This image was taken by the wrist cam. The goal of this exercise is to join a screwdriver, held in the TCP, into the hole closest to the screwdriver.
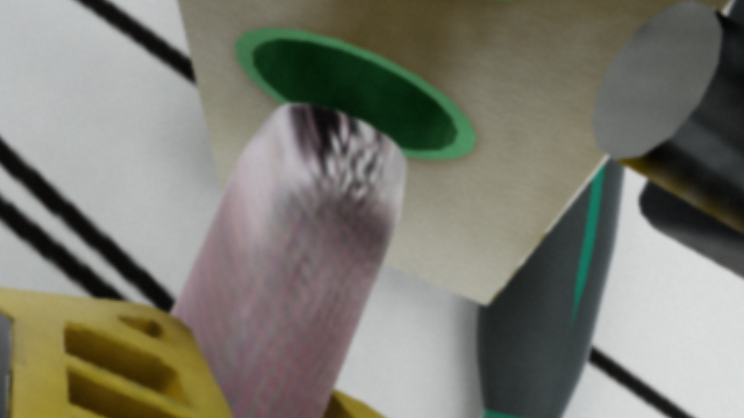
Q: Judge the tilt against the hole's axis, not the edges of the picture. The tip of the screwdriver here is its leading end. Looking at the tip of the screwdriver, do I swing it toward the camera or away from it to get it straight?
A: Away
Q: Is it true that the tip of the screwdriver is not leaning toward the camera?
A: No
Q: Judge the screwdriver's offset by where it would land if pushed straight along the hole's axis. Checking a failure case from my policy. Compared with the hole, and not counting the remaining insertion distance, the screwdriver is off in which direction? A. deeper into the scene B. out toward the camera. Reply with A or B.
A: A
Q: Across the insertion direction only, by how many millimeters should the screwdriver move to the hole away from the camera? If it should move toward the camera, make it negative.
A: -5.1 mm
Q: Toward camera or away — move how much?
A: 5.1 mm toward the camera.
